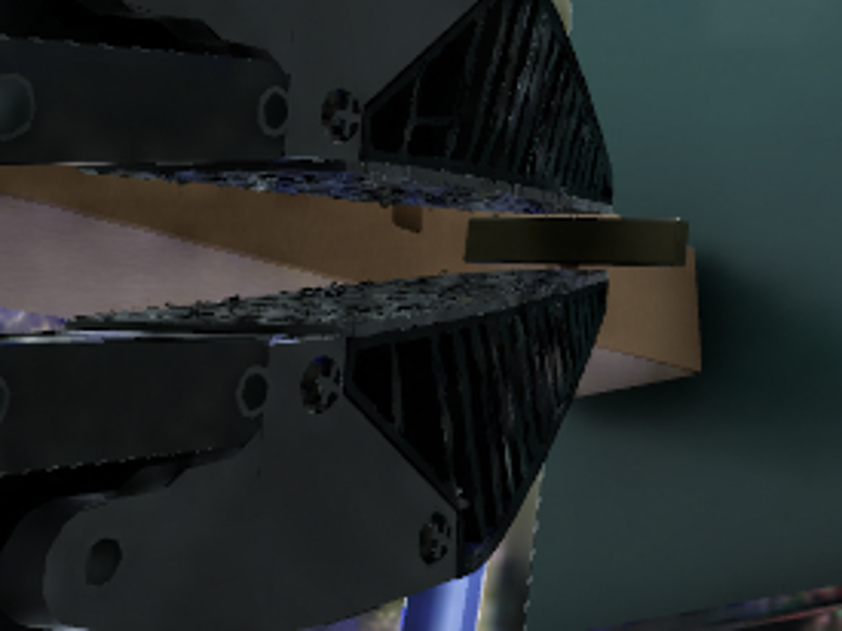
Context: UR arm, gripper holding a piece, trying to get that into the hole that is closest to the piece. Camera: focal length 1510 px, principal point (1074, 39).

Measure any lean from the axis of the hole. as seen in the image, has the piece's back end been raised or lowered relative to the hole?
it's been lowered.
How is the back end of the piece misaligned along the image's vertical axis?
Tilted down
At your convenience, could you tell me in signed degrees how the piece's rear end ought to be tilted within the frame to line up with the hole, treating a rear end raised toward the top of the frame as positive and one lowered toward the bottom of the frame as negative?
+11°
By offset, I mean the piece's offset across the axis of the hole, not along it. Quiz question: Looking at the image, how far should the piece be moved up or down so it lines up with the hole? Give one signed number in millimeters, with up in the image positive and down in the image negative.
+7.4 mm
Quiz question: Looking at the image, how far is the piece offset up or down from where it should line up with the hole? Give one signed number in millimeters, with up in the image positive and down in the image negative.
-7.4 mm
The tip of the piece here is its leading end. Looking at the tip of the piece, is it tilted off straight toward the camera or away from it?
Away
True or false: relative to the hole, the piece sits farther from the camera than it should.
False
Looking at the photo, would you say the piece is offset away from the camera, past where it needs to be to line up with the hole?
No
